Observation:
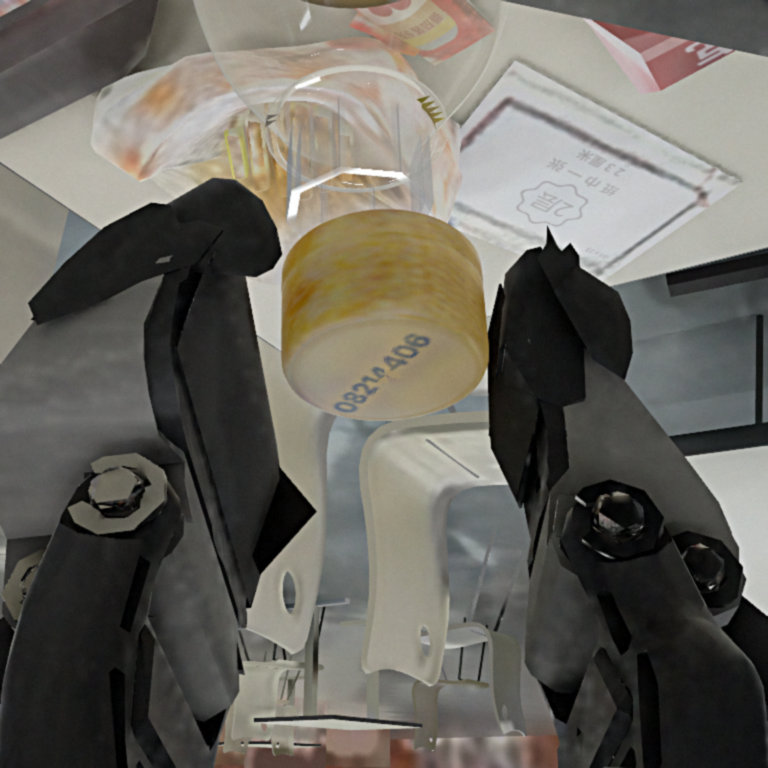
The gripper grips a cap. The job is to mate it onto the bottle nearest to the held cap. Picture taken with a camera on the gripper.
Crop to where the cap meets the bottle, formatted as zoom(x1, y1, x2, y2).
zoom(170, 70, 590, 490)
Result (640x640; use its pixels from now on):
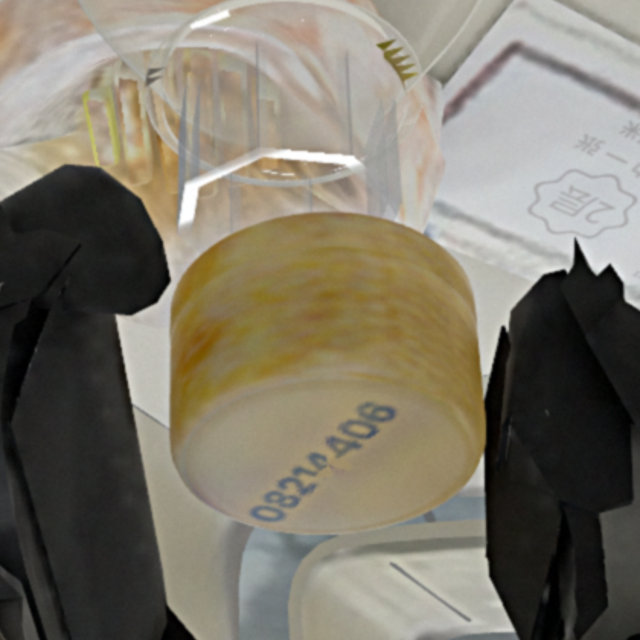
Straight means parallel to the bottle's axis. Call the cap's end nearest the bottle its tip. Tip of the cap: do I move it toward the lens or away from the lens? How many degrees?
Toward the lens, 7°
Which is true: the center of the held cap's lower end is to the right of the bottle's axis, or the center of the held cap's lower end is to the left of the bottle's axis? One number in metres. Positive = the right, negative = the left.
0.0032
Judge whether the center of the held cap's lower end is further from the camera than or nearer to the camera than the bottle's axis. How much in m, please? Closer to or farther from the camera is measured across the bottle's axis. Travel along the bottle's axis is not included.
nearer, 0.0046 m
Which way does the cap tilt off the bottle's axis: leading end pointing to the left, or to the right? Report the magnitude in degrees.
left, 1°
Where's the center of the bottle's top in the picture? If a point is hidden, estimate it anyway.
[288, 218]
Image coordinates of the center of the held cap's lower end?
[322, 313]
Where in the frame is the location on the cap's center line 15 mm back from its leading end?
[328, 444]
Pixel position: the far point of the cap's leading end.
[323, 400]
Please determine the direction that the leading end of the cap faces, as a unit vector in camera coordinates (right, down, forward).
[-0.03, -0.85, 0.52]
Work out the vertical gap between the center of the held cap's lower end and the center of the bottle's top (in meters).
0.0144 m
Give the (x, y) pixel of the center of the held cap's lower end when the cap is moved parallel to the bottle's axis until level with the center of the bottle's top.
[319, 190]
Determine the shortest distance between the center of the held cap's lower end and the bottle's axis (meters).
0.0057 m
